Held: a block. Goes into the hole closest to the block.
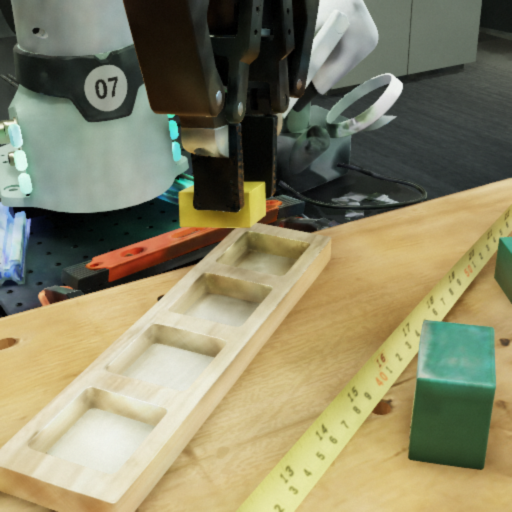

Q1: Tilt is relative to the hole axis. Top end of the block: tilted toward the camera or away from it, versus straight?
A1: Away

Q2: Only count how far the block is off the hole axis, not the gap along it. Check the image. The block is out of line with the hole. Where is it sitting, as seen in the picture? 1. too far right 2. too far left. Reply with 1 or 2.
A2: 1

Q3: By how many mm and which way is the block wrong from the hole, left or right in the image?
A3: 2.9 mm right

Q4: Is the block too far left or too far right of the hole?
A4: right
